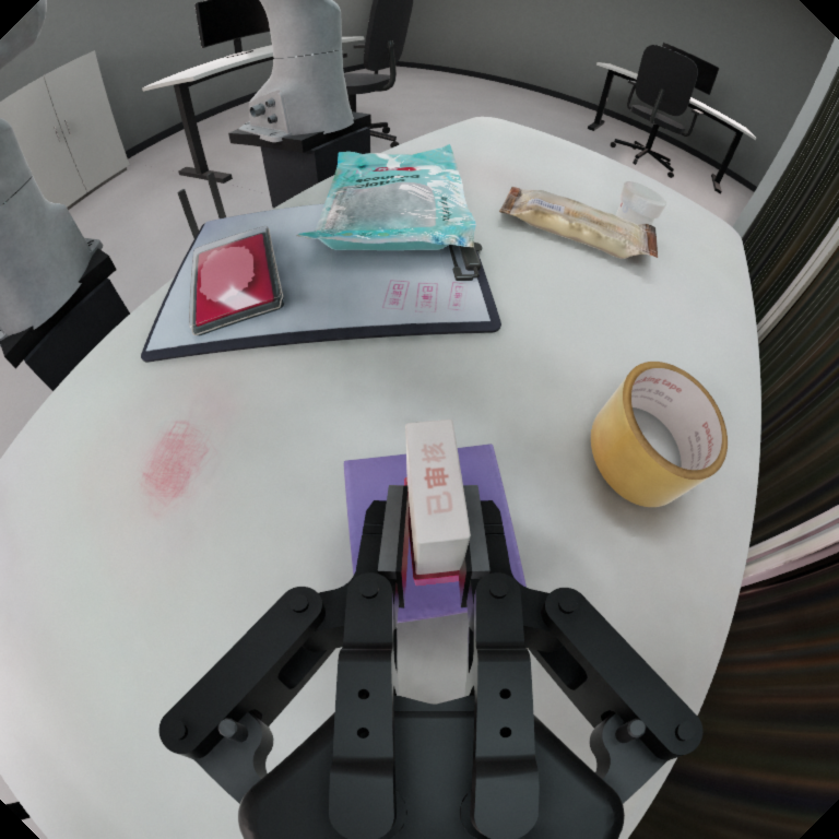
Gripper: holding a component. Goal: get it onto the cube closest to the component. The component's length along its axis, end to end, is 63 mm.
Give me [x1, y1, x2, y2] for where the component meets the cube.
[270, 390, 580, 700]
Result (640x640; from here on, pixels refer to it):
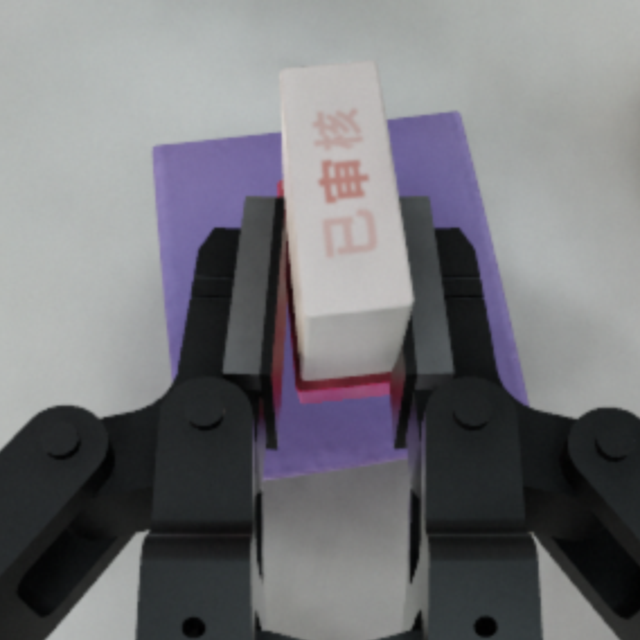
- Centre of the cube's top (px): [335, 287]
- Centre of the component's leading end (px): [336, 303]
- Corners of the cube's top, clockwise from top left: [150, 143], [461, 108], [536, 429], [183, 487]
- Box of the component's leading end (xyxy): [282, 207, 394, 404]
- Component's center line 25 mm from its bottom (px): [338, 267]
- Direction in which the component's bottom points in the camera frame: [0.02, 0.51, 0.86]
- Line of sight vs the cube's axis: 14.9°
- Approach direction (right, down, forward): [-0.05, 0.50, 0.86]

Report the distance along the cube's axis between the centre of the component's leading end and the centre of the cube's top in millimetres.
Hard to tell from nearly end-on: about 0 to 15 mm. A side view would settle it.
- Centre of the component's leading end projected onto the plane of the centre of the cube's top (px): [335, 306]

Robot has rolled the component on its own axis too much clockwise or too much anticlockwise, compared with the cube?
clockwise

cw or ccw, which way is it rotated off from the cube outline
cw

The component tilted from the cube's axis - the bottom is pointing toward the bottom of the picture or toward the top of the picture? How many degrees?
Down, 0.2°

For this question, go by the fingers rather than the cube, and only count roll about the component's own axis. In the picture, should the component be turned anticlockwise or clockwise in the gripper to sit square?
clockwise

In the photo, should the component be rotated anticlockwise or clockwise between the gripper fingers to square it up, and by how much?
It should be rotated 6.4° clockwise between the fingers.

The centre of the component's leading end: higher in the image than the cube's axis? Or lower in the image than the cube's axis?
Lower
